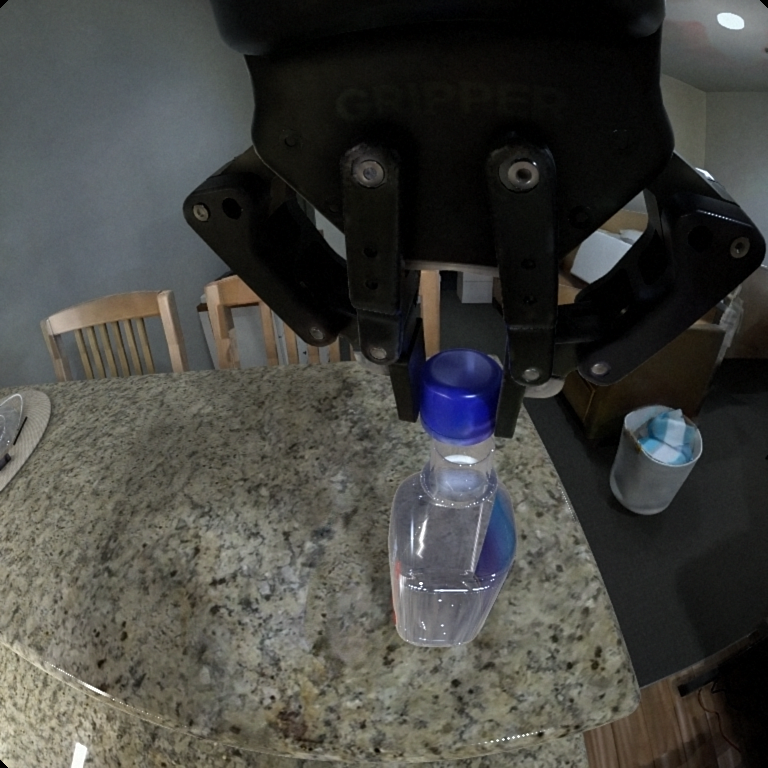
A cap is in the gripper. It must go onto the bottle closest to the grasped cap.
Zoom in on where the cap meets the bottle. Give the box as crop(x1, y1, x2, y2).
crop(360, 320, 550, 510)
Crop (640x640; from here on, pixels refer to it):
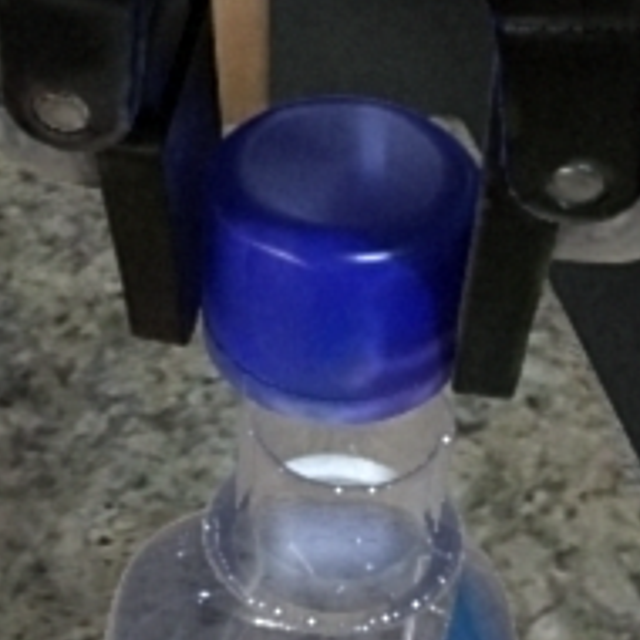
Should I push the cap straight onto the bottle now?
No. Tilt the cap's tail end 6 deg farther from the camera, pivoting on its bottom. Move the cap 2.7 mm right and 6.5 mm closer to the camera. Then guide it straight on.
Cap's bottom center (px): (334, 327)
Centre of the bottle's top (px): (348, 417)
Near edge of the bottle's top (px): (340, 496)
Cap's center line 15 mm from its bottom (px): (342, 227)
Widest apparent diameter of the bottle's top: 216 px
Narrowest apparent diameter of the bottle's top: 147 px
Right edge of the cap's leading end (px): (465, 338)
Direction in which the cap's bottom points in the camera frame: [0.08, 0.77, 0.63]
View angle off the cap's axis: 46 deg
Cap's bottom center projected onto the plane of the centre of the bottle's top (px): (329, 378)
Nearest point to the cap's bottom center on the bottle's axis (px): (354, 365)
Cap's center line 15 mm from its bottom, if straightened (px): (343, 219)
